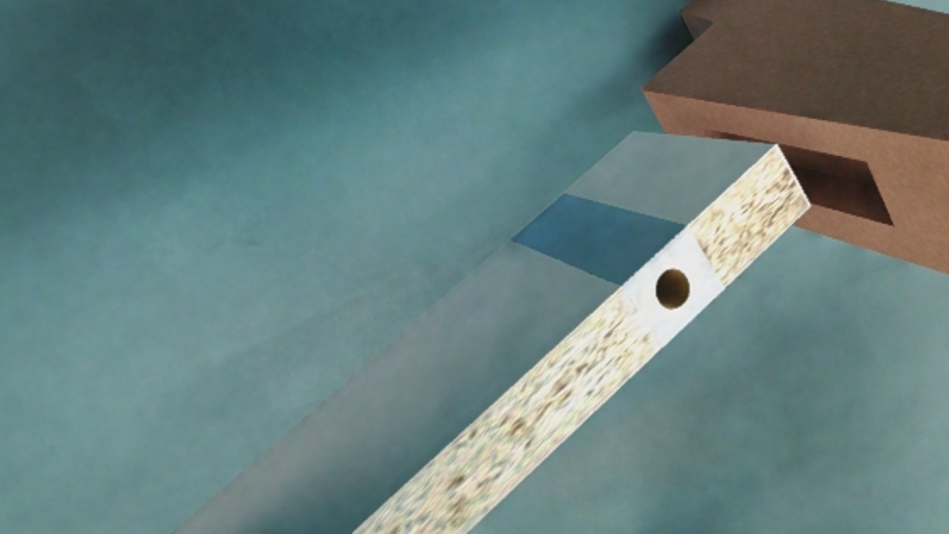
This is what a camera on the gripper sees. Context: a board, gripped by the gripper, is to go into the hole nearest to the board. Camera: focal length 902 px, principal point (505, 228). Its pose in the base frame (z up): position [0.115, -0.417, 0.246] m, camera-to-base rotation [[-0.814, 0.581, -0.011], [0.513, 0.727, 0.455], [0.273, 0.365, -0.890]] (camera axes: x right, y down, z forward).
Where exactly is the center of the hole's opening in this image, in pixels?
(782, 171)
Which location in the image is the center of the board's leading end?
(712, 163)
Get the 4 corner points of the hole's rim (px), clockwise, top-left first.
(690, 125), (866, 161), (894, 226), (719, 178)
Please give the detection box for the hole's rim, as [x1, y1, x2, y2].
[690, 125, 894, 226]
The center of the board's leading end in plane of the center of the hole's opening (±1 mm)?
no
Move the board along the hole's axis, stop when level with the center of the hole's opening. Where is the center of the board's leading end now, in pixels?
(758, 121)
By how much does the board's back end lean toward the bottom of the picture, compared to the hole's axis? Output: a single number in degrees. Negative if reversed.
-0.6
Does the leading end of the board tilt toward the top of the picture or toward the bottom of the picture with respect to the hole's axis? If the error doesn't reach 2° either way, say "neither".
neither
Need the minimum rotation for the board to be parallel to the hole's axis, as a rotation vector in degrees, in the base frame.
[0, 0, 0]
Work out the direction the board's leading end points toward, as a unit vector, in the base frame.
[-0.98, 0.01, -0.21]
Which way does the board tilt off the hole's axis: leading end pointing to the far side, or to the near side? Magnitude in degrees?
near side, 0.1°
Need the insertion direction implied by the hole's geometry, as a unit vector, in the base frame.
[-0.98, 0.00, -0.22]
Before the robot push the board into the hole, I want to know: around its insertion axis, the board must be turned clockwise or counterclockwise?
Clockwise
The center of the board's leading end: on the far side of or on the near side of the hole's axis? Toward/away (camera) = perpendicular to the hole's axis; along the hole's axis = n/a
near side
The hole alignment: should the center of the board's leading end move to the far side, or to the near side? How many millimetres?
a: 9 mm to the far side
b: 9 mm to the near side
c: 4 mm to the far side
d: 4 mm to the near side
a
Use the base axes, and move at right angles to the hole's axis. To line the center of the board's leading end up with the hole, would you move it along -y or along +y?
+y
